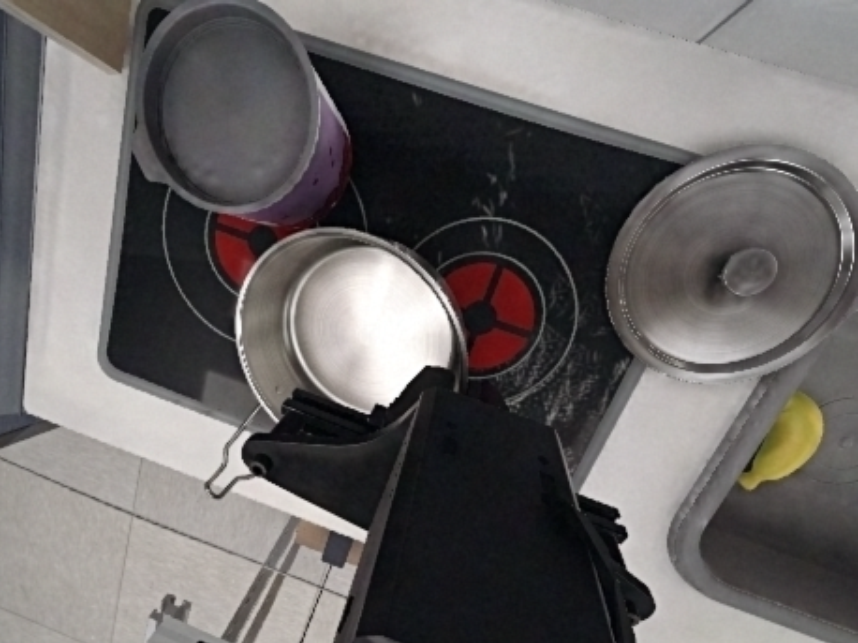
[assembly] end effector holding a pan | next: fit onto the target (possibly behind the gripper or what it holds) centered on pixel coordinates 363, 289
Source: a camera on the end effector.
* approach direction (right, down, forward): [0.14, -0.23, 0.96]
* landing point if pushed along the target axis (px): (374, 330)
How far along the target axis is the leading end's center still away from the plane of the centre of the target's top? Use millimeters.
Can't tell exactly when looking along the axis: probably 17 to 37 mm. A side view would help.
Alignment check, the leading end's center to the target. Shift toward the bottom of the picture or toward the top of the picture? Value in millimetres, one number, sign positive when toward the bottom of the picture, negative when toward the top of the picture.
-20
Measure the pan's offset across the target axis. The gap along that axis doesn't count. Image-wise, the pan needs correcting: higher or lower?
Higher
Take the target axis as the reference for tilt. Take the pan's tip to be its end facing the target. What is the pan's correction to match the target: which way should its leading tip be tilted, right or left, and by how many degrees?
Left, 13 degrees
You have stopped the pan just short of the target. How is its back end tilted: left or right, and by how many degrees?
Left, 13°
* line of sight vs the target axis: 11 degrees
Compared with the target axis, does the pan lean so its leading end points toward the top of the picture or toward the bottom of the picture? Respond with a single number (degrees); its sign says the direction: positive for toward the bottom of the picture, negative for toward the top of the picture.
-10
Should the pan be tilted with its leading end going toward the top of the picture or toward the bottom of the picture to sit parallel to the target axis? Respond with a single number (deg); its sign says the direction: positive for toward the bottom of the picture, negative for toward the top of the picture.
+10
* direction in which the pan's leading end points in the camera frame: [0.36, -0.38, 0.86]
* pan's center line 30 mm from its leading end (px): (338, 362)
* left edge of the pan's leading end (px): (288, 329)
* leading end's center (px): (367, 337)
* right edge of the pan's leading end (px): (462, 347)
